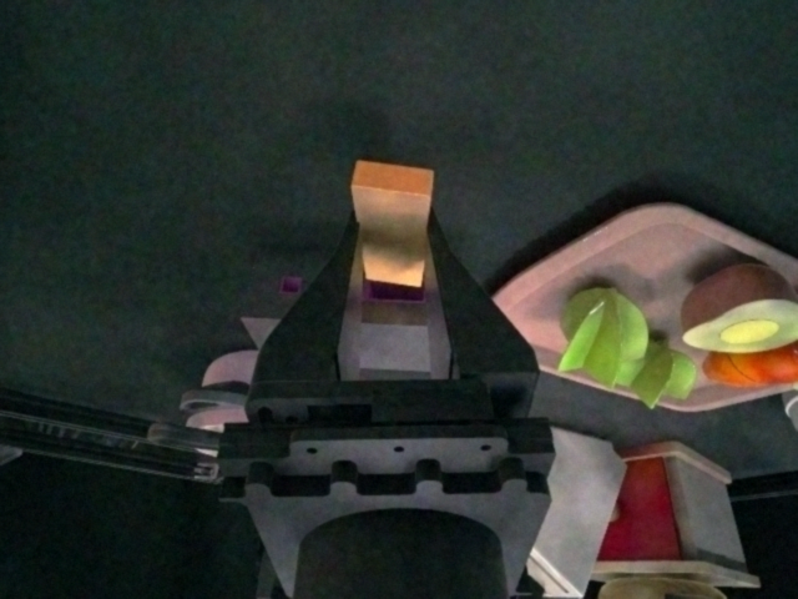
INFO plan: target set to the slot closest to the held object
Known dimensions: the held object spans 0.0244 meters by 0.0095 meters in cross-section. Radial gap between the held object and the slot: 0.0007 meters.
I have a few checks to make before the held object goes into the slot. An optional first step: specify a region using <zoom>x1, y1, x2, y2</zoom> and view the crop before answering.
<zoom>210, 110, 490, 390</zoom>
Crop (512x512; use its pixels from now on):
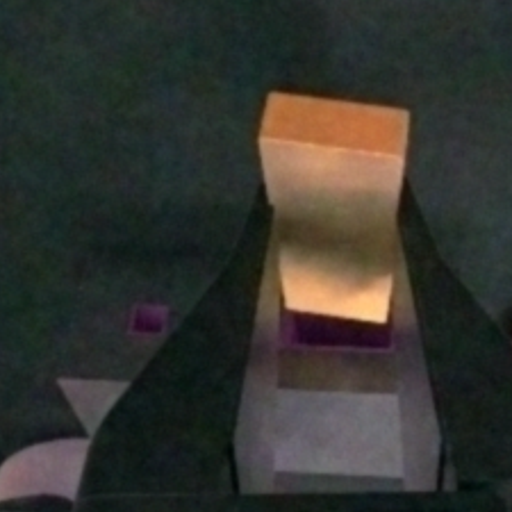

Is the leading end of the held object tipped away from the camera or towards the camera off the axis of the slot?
away

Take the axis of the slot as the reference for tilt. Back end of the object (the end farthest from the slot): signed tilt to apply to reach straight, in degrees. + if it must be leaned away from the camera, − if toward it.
11°

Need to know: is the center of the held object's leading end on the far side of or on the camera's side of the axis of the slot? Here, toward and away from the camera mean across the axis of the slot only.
camera's side

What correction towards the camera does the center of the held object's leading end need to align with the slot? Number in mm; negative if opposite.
-3.0

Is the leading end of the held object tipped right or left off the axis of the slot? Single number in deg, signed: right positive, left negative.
0

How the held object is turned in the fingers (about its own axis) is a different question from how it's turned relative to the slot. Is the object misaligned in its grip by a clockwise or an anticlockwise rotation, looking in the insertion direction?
Clockwise

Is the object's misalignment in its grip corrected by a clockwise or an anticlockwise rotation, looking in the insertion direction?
Anticlockwise

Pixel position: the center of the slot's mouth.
[341, 328]

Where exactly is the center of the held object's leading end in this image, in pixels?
[339, 298]

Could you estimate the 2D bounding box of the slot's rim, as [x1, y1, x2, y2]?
[290, 308, 391, 348]

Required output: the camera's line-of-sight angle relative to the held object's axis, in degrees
23 degrees

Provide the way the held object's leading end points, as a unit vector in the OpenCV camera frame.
[0.00, 0.34, 0.94]

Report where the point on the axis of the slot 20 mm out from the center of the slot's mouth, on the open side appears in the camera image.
[339, 284]

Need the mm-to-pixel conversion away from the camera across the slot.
3.2

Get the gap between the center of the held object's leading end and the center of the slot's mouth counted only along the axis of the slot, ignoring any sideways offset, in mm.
18.6 mm

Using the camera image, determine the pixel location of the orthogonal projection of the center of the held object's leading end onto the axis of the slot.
[339, 288]

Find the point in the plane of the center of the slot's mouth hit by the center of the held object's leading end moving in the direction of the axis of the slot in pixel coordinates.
[340, 338]
